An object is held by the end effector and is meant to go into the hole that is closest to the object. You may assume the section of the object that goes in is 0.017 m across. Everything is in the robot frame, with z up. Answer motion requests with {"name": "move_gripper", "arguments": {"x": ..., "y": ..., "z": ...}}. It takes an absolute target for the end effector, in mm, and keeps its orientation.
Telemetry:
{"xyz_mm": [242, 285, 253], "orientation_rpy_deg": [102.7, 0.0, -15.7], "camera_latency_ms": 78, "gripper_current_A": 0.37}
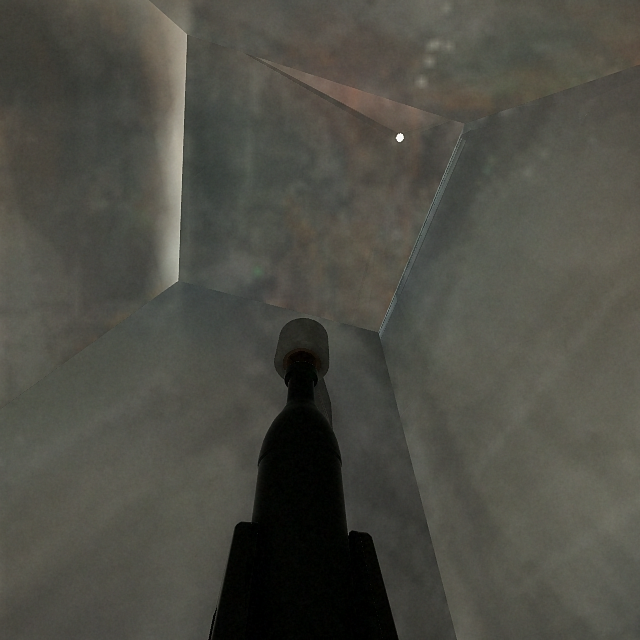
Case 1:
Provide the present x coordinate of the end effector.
242

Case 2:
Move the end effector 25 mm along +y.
{"name": "move_gripper", "arguments": {"x": 242, "y": 310, "z": 253}}
